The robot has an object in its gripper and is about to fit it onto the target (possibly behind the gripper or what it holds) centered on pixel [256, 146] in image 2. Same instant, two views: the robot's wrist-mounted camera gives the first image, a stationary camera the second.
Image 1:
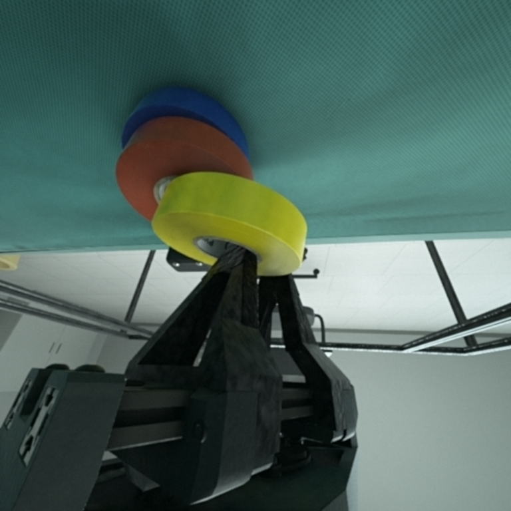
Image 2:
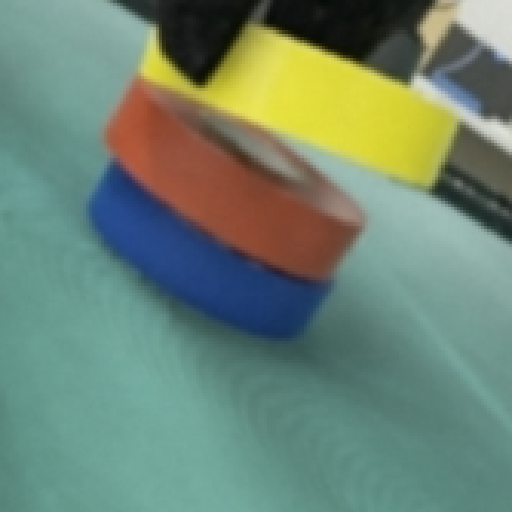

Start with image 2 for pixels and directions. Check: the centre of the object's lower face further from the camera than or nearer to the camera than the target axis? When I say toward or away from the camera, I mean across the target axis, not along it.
nearer
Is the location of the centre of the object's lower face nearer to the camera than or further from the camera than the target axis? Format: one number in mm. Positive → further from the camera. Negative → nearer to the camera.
-29.2
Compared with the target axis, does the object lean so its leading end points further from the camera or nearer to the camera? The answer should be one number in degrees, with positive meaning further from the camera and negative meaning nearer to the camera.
-7
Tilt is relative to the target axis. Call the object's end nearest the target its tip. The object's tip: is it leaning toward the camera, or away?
toward
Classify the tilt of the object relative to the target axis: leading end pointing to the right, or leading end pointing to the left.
right
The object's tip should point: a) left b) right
a
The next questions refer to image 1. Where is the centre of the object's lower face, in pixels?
[236, 221]
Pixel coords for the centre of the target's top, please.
[187, 202]
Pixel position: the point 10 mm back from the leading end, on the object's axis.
[231, 237]
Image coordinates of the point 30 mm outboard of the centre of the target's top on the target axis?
[174, 245]
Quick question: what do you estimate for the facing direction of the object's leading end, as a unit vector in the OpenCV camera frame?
[0.22, -0.92, 0.32]
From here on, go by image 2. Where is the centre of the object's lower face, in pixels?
[288, 134]
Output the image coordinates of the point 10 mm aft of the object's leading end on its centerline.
[302, 95]
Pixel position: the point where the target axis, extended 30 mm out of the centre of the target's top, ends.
[315, 52]
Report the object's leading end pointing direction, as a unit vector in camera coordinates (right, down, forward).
[-0.36, 0.91, 0.23]
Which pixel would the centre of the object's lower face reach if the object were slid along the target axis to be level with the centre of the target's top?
[264, 172]
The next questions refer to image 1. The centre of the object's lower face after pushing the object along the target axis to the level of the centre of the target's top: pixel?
[238, 206]
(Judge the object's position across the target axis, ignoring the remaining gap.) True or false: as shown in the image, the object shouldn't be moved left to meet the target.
False
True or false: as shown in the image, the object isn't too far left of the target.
True
